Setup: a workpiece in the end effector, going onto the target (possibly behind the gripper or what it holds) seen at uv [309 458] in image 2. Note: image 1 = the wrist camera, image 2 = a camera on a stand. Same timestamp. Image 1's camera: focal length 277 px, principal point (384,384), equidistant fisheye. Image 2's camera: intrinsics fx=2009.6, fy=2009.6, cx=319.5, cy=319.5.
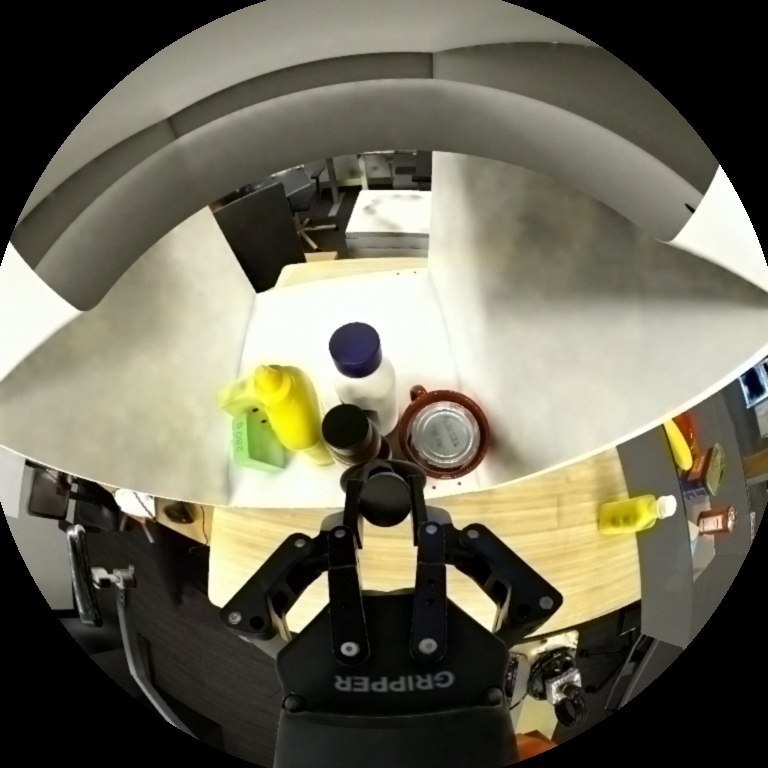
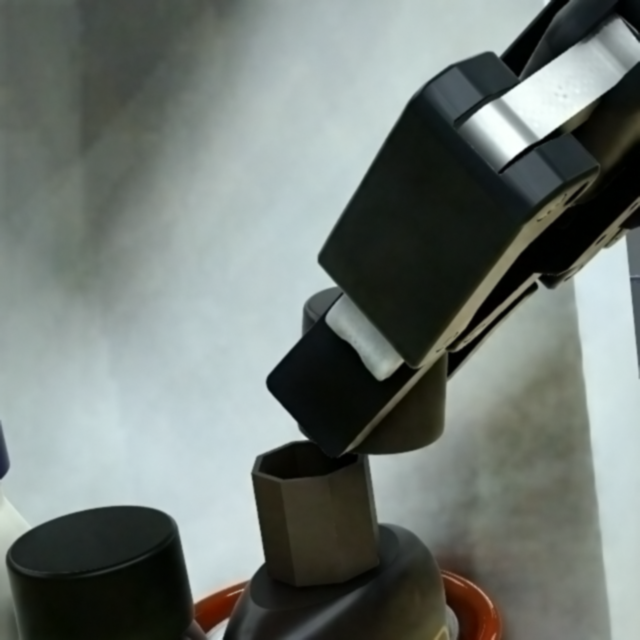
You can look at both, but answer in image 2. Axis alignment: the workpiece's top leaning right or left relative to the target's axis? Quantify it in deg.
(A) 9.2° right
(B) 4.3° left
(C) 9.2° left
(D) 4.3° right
A
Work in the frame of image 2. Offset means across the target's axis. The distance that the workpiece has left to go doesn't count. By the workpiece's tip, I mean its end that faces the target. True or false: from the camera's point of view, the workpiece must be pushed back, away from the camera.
True
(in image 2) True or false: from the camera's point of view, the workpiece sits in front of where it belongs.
True
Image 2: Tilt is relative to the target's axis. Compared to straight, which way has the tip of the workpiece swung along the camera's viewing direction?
Away from the camera
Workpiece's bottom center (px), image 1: (385,495)
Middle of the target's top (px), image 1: (378,476)
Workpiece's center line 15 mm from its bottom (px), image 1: (385,498)
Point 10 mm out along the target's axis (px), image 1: (377,474)
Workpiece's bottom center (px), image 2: (370,426)
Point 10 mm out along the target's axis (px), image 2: (302,413)
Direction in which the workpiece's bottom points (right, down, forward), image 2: [-0.02, 0.94, 0.33]
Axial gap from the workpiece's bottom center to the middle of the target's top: 6.4 mm
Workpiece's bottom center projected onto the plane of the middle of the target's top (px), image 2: (375,455)
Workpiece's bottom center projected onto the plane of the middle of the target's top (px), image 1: (386,495)
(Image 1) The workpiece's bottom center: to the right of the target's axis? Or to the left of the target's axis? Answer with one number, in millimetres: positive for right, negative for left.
4.9
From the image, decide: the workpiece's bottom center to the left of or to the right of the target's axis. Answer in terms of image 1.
Right
